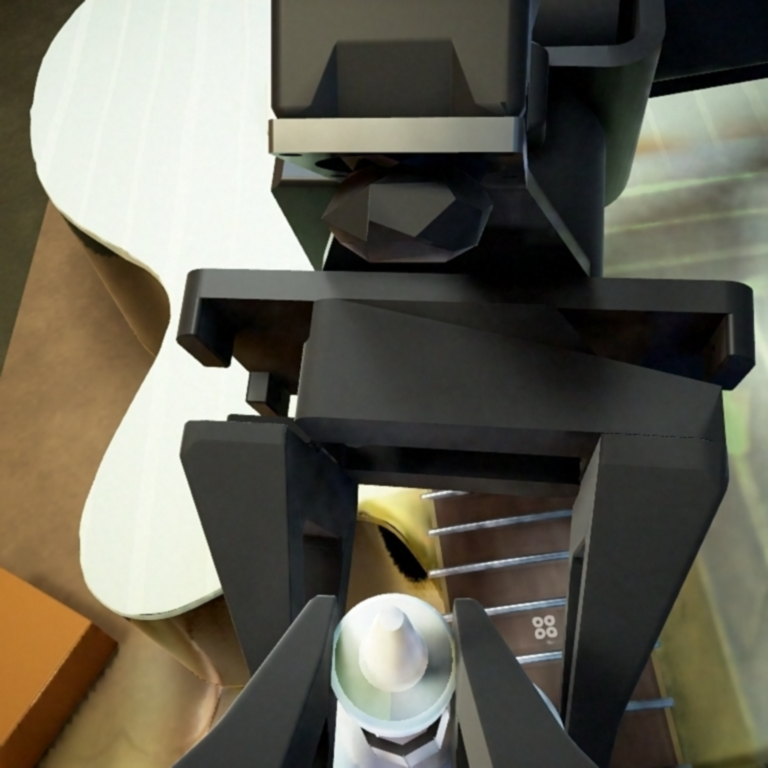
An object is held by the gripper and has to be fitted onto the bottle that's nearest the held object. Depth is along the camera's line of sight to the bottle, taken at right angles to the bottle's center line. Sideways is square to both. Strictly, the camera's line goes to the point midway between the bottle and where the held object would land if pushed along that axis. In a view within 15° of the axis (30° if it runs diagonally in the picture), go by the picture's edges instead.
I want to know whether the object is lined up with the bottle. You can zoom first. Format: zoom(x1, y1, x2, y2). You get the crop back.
zoom(240, 368, 640, 768)
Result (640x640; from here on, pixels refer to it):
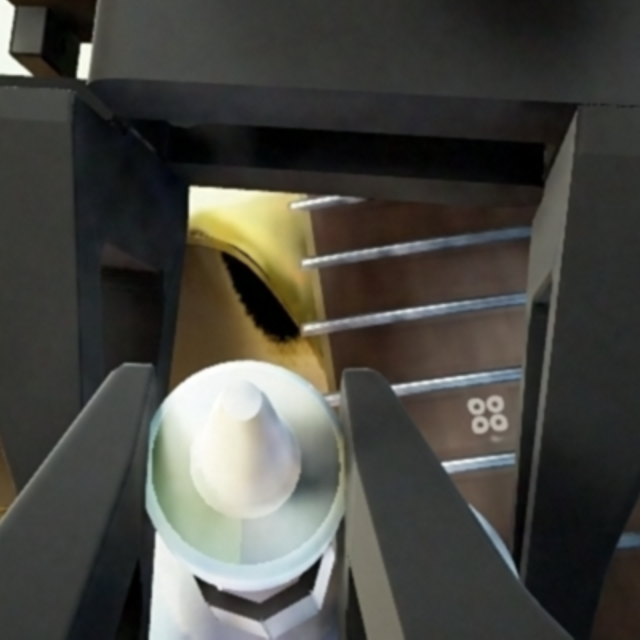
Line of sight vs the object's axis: 8°
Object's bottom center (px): (246, 484)

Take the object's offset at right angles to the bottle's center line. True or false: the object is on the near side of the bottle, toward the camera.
False

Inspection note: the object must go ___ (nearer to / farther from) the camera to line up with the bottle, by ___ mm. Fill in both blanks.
Nearer to, 3.5 mm

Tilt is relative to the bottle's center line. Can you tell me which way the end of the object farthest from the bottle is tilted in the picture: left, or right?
Right

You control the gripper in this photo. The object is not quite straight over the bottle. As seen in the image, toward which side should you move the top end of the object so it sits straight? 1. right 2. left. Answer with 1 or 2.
2
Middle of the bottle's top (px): (255, 542)
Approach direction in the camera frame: [0.12, 0.57, 0.82]
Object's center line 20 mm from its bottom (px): (244, 443)

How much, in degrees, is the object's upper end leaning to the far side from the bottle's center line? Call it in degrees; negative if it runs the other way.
-9
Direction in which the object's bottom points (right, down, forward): [0.02, 0.45, 0.89]
